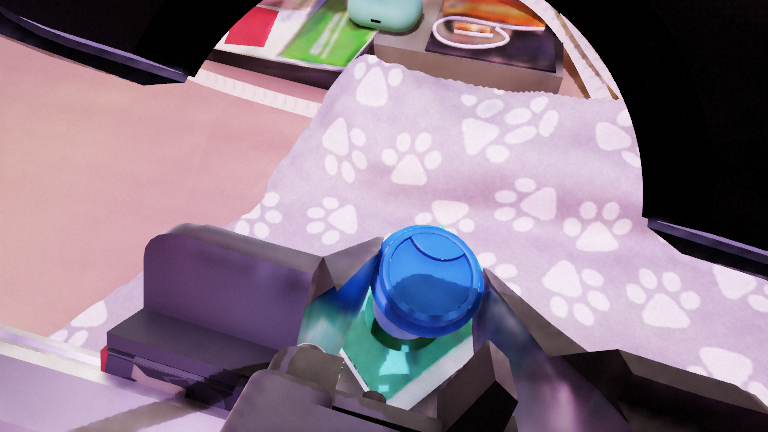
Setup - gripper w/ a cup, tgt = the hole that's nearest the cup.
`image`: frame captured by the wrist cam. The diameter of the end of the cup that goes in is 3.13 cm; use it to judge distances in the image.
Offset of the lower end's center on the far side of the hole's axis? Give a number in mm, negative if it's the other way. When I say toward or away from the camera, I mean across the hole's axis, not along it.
-0.1

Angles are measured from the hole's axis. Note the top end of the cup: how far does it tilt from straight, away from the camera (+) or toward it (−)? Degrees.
-9°

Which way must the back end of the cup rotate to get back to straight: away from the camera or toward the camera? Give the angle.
Away from the camera, 9°

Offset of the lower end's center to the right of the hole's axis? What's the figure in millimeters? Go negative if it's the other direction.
-0.1

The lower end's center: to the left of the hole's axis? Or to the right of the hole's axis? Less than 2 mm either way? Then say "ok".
ok

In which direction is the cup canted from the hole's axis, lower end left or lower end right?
left

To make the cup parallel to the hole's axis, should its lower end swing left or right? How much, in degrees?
right, 12°

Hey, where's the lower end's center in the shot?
(404, 306)

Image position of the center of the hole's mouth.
(405, 310)

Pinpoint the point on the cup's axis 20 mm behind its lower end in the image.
(415, 293)

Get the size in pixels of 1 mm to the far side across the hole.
2.2

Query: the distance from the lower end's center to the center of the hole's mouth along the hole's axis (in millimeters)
4.6 mm

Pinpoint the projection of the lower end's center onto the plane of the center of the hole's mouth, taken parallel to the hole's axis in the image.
(405, 310)
